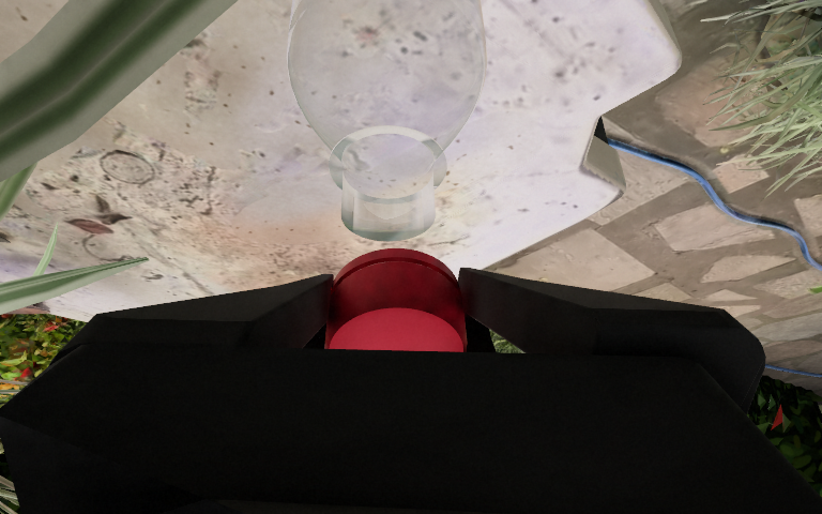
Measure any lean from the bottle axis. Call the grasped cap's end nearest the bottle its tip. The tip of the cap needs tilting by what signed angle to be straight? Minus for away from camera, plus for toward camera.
+20°

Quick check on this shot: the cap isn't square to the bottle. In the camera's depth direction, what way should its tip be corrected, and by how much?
Toward the camera, 20°

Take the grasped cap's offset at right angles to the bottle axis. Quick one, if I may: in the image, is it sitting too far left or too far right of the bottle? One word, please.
right

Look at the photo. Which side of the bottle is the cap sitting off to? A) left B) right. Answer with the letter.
B

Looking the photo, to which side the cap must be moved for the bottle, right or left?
Left
